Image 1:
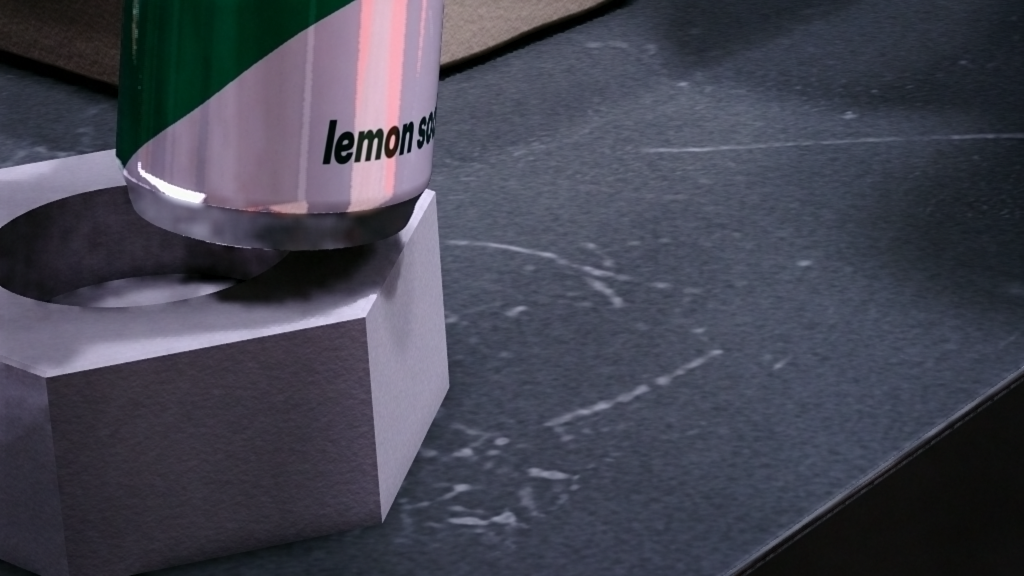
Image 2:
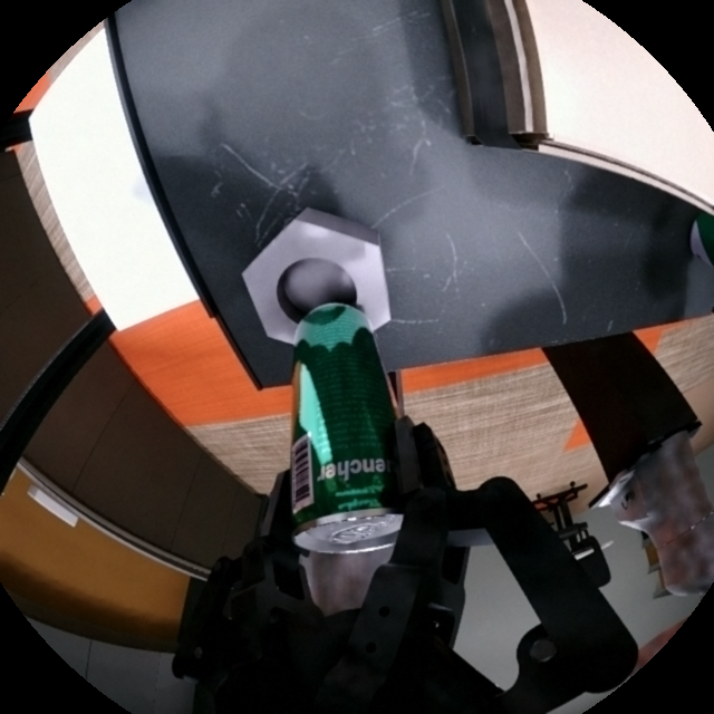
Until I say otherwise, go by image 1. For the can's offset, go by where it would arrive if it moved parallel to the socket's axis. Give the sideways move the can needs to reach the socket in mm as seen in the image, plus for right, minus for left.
-22.3 mm
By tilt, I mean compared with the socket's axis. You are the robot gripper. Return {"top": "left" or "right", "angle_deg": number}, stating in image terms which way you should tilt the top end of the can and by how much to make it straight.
{"top": "left", "angle_deg": 8}
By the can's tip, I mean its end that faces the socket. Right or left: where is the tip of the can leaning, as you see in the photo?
left
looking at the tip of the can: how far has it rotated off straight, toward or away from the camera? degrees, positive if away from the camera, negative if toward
-6°
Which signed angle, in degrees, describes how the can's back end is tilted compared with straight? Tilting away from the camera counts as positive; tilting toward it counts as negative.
+6°
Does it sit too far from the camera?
No.
